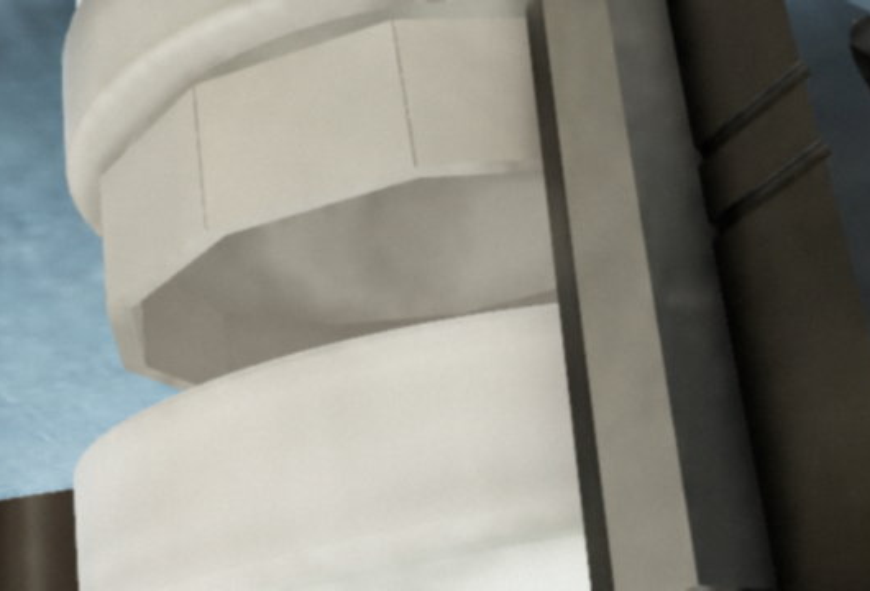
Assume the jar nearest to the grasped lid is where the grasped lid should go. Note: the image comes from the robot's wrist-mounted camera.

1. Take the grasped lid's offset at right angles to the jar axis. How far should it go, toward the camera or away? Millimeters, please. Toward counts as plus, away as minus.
+2.4 mm
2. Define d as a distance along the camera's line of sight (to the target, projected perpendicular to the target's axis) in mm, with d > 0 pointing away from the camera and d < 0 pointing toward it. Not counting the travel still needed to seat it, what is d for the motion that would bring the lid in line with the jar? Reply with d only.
-2.4
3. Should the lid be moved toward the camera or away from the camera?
toward the camera
